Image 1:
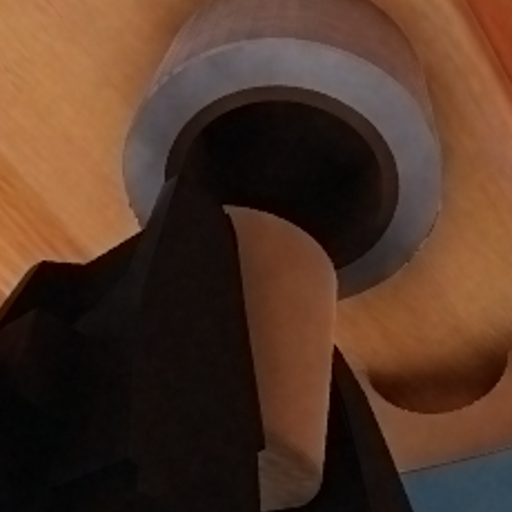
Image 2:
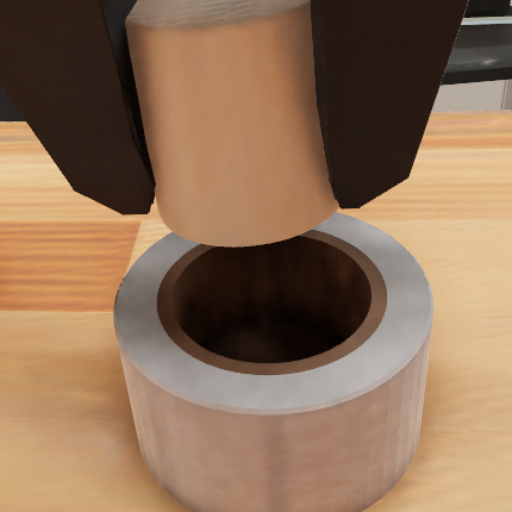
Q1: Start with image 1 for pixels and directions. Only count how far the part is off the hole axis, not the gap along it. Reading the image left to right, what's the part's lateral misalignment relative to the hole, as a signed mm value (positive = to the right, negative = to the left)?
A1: -4.3 mm
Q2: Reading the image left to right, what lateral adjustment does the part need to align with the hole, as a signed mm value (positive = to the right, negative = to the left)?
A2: +4.3 mm
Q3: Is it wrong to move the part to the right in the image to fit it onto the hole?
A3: No
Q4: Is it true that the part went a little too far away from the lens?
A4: Yes
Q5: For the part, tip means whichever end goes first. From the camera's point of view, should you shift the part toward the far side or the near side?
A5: The near side
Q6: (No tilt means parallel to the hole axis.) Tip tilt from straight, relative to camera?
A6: 6° toward the camera.
